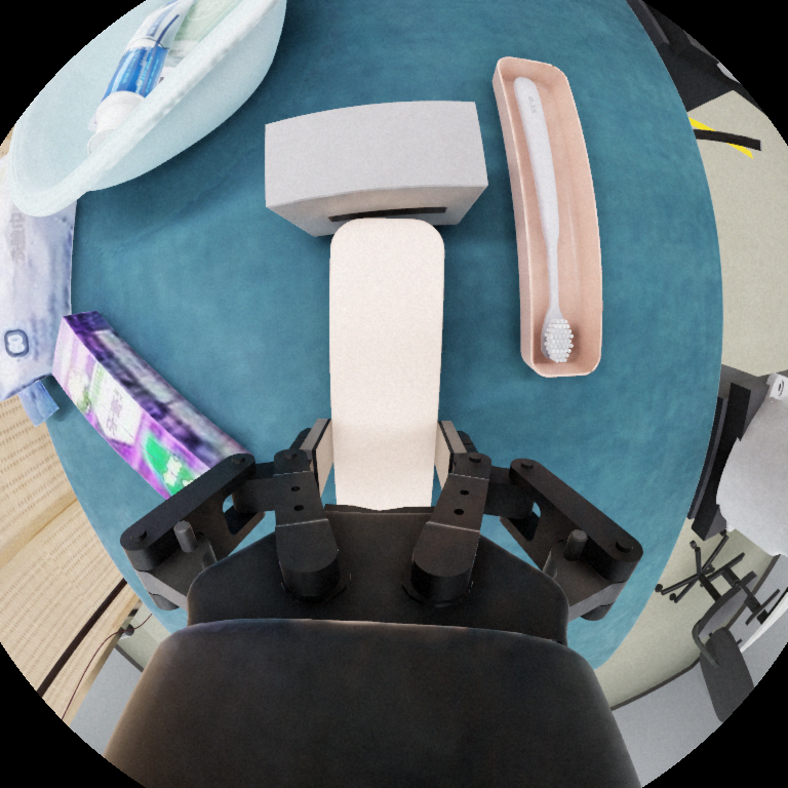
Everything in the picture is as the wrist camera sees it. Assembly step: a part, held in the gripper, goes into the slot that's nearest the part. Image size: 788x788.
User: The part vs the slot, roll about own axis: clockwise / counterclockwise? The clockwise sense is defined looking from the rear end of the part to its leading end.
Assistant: clockwise
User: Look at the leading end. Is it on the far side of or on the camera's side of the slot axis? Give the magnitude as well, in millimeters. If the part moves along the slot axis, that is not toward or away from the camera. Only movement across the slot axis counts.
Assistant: camera's side, 3.0 mm
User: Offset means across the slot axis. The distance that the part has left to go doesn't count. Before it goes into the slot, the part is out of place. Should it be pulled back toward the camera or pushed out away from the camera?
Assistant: Pushed out
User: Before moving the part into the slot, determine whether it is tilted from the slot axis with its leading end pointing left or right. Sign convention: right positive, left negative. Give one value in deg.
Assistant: 5
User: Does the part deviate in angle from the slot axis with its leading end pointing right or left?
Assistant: right
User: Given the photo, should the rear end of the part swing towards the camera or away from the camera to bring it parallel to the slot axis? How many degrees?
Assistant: away, 2°
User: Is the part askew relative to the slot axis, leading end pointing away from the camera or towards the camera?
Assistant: away
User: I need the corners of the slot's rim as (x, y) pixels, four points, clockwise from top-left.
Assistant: (326, 216), (448, 206), (445, 212), (332, 222)
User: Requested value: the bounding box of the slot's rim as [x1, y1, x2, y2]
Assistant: [326, 206, 448, 222]
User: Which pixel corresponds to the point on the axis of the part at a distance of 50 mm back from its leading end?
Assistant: (385, 328)
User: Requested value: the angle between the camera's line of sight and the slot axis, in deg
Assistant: 75°
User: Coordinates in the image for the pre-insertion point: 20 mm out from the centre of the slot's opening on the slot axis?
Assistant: (391, 254)
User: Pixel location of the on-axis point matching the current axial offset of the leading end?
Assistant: (388, 221)
